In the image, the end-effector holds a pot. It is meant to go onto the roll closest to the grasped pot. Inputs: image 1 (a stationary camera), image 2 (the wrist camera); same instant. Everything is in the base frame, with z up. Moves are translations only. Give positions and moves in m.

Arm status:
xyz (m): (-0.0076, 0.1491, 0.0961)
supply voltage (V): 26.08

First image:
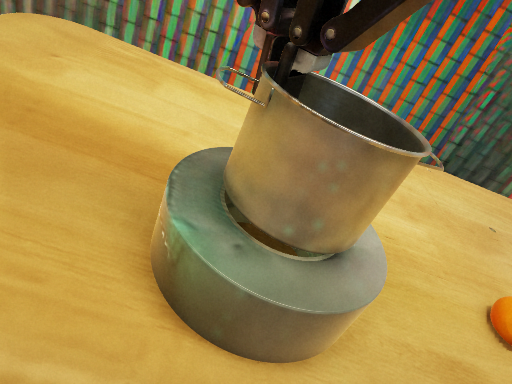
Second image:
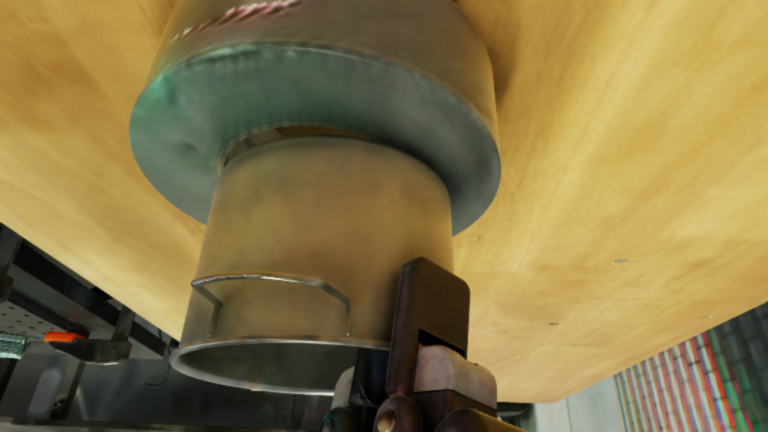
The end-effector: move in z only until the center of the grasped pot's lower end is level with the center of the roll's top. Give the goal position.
(-0.0076, 0.1491, 0.0928)
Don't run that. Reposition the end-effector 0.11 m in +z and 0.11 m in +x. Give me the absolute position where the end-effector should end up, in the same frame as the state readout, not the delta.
(0.1024, 0.1491, 0.2061)
